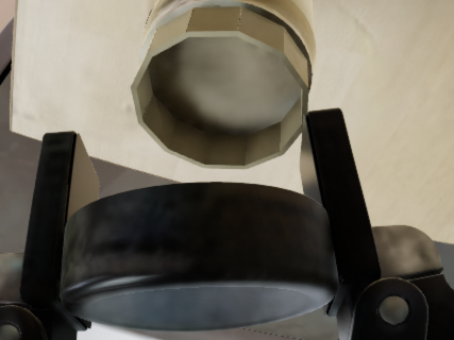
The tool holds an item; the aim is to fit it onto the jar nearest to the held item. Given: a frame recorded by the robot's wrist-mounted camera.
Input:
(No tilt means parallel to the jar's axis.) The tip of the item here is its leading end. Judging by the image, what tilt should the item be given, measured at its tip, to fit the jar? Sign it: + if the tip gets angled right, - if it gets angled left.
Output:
12.3°
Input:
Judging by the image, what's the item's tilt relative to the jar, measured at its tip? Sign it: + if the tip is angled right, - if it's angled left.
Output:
-12.3°
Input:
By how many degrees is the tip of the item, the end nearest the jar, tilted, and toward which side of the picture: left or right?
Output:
12.3° to the left
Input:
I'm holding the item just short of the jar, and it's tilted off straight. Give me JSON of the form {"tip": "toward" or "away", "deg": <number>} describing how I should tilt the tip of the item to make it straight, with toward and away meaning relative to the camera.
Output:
{"tip": "away", "deg": 15.5}
